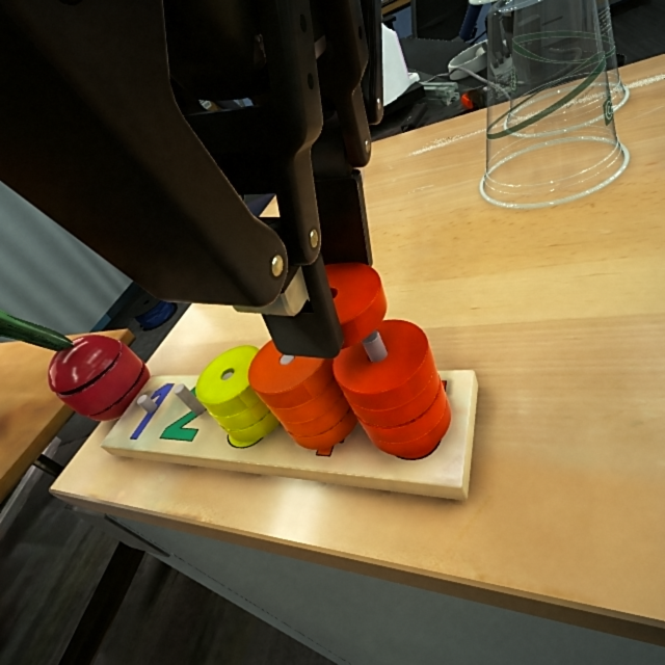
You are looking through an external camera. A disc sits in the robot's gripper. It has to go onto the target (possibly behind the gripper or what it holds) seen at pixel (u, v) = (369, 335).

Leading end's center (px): (336, 315)
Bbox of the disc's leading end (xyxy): [287, 282, 387, 353]
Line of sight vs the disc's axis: 53 degrees
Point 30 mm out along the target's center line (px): (337, 268)
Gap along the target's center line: 9.2 mm
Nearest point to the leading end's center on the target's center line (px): (360, 316)
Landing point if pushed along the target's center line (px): (345, 333)
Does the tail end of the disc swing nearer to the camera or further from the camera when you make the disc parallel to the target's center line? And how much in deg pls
Further, 2 degrees
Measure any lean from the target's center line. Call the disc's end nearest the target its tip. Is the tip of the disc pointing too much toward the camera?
No
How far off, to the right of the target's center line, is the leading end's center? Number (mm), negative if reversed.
-7.3
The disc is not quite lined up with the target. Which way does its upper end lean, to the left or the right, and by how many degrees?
To the right, 4°
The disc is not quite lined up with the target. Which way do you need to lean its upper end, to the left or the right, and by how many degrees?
To the left, 4°
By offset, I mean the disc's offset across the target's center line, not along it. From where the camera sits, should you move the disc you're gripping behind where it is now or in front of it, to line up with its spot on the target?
In front
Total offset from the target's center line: 10.0 mm
